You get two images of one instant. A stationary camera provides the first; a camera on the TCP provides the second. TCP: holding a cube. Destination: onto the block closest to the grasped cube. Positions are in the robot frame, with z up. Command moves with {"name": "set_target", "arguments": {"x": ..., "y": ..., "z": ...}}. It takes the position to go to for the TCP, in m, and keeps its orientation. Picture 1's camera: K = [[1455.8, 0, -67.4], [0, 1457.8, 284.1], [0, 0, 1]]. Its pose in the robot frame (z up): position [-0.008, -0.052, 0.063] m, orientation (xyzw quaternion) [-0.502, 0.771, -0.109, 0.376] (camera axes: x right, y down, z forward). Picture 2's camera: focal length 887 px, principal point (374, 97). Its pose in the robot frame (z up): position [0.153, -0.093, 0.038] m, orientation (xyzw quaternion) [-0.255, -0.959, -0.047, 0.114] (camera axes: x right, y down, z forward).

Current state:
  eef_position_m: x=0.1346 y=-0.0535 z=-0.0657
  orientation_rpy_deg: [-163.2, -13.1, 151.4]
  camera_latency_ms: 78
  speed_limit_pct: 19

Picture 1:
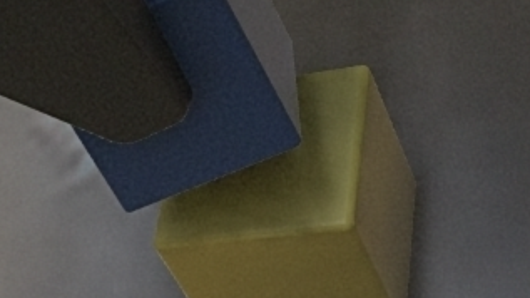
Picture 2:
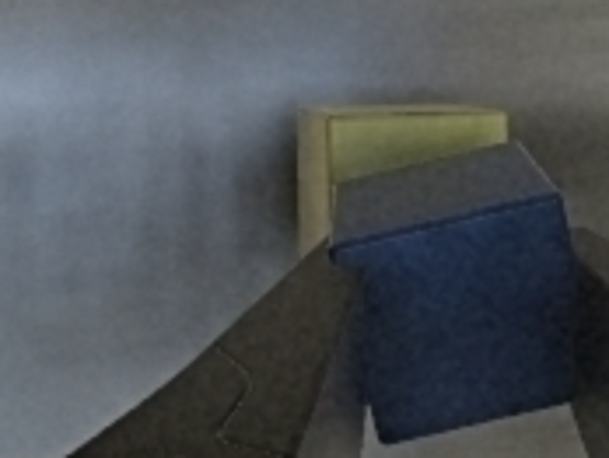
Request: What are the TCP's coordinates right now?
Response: x=0.1346 y=-0.0535 z=-0.0657
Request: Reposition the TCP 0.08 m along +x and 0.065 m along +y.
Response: {"name": "set_target", "arguments": {"x": 0.2146, "y": 0.0115, "z": -0.0657}}
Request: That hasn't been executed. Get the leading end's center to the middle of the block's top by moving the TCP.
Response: {"name": "set_target", "arguments": {"x": 0.1336, "y": -0.0573, "z": -0.0734}}
